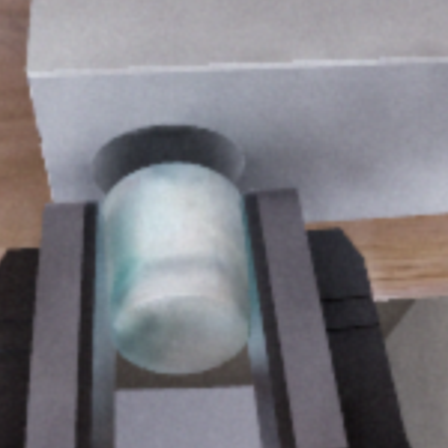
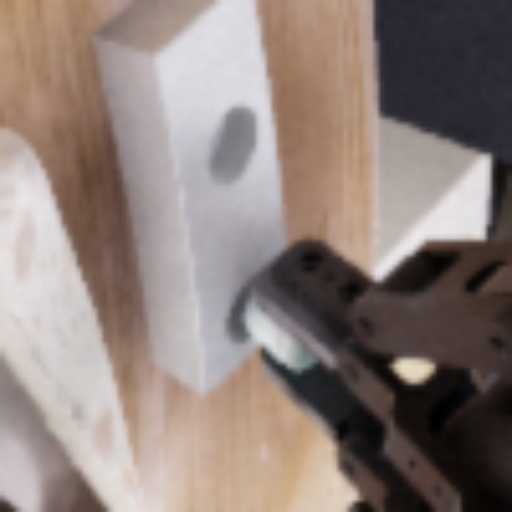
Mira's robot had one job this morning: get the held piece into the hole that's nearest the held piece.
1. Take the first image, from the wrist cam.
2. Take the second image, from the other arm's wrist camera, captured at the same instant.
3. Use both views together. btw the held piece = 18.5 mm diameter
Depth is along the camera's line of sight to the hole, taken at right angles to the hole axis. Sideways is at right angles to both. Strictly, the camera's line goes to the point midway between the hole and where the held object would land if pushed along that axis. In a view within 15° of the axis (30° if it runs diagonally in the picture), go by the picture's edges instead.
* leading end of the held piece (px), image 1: (172, 214)
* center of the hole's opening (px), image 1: (167, 169)
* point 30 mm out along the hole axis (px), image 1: (181, 391)
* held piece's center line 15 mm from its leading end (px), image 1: (179, 305)
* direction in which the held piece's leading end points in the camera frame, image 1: [-0.08, -0.61, 0.79]
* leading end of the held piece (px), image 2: (271, 303)
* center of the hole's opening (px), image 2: (250, 308)
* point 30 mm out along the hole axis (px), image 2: (330, 354)
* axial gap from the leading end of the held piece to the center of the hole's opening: 4.2 mm
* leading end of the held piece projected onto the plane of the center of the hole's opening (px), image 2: (260, 296)
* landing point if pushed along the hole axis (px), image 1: (171, 187)
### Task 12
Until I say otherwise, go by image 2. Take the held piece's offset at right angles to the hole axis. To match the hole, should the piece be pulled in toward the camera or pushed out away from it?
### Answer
Pulled in
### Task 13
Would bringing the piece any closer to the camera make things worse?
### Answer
No
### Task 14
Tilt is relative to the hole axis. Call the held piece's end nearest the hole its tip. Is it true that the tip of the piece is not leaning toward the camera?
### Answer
Yes
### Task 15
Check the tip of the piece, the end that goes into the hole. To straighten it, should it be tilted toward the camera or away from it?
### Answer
Toward the camera
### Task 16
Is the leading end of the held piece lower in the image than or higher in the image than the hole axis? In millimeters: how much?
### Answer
higher, 3.8 mm
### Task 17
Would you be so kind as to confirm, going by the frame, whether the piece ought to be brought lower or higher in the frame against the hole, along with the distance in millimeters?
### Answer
Lower, 3.8 mm
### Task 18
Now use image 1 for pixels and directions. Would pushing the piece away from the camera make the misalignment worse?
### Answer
Yes
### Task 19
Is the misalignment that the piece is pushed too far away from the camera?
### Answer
Yes
